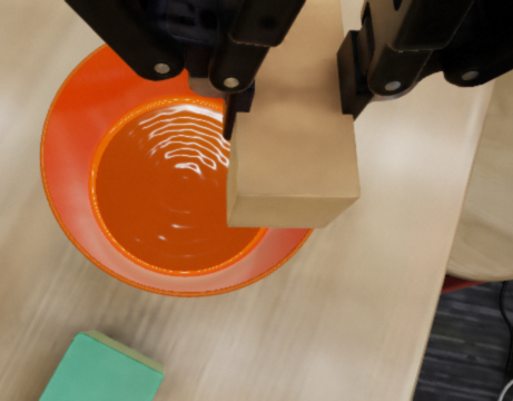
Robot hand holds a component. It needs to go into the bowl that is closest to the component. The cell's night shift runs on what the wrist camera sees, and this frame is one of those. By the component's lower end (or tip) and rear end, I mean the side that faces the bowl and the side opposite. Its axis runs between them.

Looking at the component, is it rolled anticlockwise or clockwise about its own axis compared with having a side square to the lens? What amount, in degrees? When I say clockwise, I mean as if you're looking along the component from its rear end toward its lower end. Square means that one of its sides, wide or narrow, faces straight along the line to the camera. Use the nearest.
anticlockwise, 22°
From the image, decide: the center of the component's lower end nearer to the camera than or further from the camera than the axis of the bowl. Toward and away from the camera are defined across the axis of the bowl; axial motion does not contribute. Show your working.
Lower end at [271, 137], bowl at [190, 148]
Gap along the axis ≈ 5.8 mm
Pushed straight in, it lands at [268, 143]
Its miss has a component of 30.3 px further from the camera
Scale that way ≈ 2.23 px/mm
Offset = 30.3 / 2.23 = 13.6 mm
=> further
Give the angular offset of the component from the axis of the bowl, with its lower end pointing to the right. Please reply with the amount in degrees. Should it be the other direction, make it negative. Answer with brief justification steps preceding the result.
Lower end at [271, 137]
30 mm back along its center line: [287, 99]
If it were straight, that would be at [291, 102]
The difference has a component of 4.9 px to the left
At about 2.93 px/mm, that's 4.9 / 2.93 = 1.7 mm
Its rear end leans asin(1.7 / 30) = 3° that way, so its lower end points to the right
=> 3
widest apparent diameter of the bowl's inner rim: 284 px
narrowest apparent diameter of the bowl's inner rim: 263 px
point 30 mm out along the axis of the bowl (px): [195, 114]
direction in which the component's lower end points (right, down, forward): [-0.04, 0.30, 0.95]
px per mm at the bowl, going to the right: 2.4
